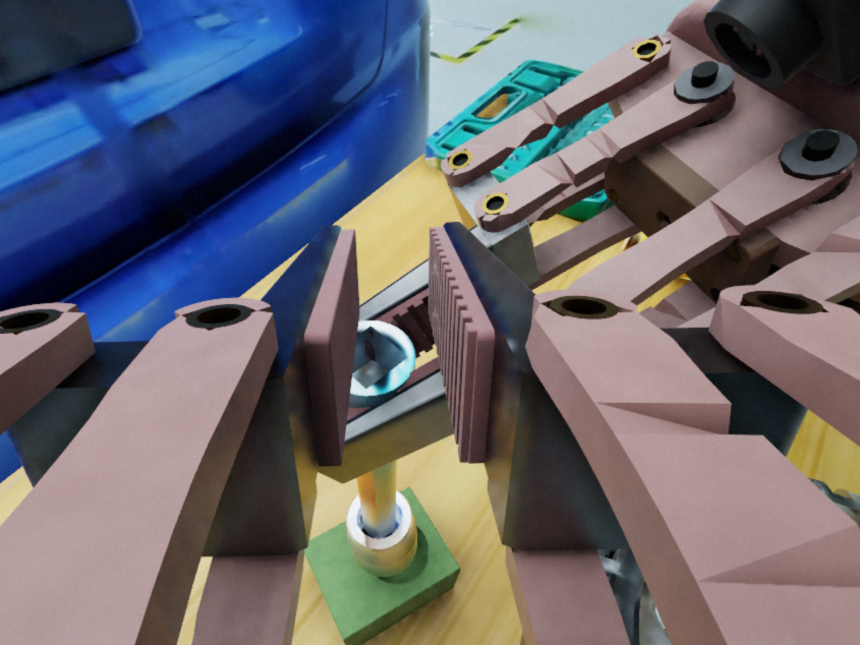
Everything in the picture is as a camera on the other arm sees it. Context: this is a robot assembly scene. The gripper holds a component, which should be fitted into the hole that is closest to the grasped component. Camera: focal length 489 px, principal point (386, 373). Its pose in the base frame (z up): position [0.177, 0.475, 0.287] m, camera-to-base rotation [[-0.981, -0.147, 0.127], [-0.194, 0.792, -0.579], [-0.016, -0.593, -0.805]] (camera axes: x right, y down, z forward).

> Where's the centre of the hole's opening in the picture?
(396, 550)

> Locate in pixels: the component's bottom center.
(384, 543)

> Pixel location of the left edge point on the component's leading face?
(351, 544)

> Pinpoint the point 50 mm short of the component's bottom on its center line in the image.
(376, 504)

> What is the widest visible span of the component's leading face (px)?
66 px

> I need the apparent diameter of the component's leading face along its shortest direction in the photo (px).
64 px

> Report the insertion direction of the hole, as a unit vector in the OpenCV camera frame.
[0.02, 0.59, 0.80]

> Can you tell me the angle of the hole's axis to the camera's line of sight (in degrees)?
17°

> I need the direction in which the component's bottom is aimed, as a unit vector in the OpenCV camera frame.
[0.06, 0.58, 0.81]

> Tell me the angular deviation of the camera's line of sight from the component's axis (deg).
17°

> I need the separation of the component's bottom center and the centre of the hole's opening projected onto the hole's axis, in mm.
16.2 mm

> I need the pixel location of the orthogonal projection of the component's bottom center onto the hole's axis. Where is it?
(396, 539)

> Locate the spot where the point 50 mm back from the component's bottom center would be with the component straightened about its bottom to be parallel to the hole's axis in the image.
(381, 502)

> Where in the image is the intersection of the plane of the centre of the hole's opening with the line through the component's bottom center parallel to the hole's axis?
(385, 553)

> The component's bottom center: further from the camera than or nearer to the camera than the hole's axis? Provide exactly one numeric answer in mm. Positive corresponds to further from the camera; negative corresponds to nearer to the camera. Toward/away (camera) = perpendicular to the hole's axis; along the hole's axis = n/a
-1.5

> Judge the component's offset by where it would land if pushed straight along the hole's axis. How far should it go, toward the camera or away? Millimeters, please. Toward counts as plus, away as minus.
-1.5 mm

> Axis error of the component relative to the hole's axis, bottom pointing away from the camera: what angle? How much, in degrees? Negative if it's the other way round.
1

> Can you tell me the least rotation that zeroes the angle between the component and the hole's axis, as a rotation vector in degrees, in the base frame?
[1, -2, 0]

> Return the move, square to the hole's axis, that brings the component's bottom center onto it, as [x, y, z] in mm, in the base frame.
[-5.3, -2.8, 0.0]

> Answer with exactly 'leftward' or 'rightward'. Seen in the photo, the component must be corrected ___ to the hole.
rightward

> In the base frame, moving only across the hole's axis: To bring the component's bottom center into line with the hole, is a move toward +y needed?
No

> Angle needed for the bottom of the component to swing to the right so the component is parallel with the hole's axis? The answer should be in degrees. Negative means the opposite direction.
-2

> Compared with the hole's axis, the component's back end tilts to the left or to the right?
Left

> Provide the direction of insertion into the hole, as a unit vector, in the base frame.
[0.00, 0.00, -1.00]

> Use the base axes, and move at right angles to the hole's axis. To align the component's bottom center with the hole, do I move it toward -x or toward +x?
-x
